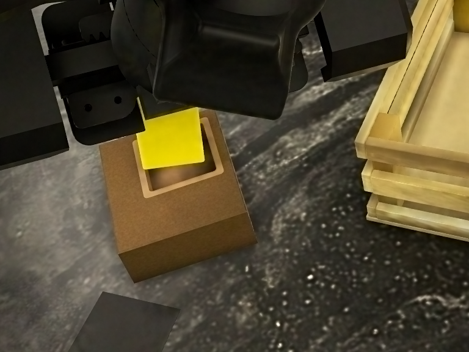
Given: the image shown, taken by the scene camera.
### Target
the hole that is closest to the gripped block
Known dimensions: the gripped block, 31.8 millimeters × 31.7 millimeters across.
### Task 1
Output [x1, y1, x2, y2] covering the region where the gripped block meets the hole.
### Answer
[100, 50, 260, 210]
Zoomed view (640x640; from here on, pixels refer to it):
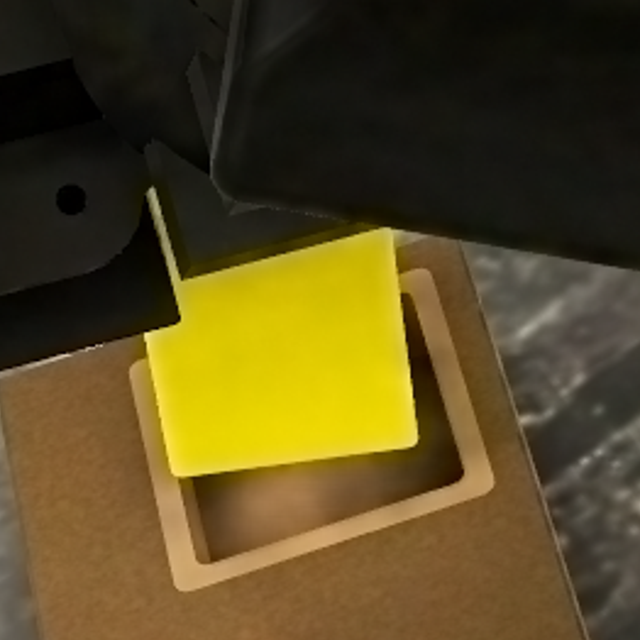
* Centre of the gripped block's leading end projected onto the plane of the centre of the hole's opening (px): (301, 415)
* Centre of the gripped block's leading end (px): (288, 383)
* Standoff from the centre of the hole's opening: 6 mm
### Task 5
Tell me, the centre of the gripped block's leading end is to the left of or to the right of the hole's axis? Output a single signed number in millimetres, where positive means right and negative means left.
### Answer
0
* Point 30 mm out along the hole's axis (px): (242, 269)
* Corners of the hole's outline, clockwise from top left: (154, 373), (409, 289), (466, 479), (197, 568)
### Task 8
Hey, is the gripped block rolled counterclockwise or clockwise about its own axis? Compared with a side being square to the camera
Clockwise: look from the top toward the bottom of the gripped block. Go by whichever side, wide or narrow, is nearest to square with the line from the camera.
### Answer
Clockwise
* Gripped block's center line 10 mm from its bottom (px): (278, 324)
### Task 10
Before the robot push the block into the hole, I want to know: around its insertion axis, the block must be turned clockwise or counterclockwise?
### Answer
Counterclockwise
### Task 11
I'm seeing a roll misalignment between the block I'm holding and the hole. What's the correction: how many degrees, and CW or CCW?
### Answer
6° CCW
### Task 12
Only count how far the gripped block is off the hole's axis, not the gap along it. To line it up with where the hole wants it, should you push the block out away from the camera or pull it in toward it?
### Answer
Pull in
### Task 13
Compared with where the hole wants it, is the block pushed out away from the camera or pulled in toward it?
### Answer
Pushed out
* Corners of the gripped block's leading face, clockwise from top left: (162, 323), (398, 292), (419, 447), (171, 479)
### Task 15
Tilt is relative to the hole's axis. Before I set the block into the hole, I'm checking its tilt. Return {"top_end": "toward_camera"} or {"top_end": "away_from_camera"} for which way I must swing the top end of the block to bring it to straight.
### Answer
{"top_end": "toward_camera"}
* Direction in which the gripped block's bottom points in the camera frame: [0.07, 0.74, 0.67]
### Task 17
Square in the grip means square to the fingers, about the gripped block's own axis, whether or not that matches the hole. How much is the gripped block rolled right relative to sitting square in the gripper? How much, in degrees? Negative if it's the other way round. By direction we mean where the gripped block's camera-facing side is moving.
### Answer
-13
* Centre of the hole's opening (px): (306, 425)
